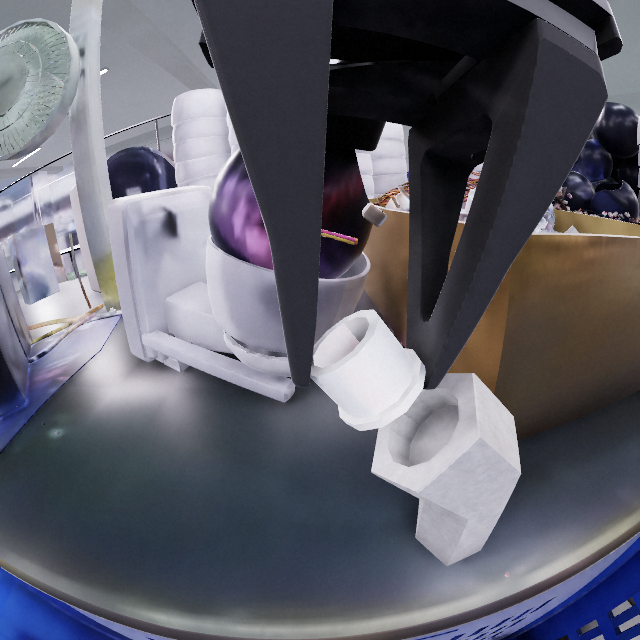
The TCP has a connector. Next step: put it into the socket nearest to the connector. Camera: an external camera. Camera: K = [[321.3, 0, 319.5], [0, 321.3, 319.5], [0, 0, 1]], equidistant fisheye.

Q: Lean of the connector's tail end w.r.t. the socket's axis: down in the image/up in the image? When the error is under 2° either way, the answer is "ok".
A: Up

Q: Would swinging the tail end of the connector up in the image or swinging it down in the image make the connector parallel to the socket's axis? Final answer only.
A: Down

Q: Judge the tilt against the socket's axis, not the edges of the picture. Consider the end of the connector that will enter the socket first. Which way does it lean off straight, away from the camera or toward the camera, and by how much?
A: Away from the camera, 4°

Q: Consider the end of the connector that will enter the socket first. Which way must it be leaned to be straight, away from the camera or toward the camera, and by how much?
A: Toward the camera, 4°

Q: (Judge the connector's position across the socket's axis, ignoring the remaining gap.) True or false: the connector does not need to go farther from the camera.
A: False

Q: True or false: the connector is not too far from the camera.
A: True
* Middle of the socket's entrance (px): (421, 425)
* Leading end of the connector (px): (382, 390)
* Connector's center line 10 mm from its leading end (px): (359, 362)

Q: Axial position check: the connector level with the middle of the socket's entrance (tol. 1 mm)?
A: No
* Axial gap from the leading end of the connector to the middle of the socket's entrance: 1.83 cm
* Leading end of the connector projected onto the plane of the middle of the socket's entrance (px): (427, 424)
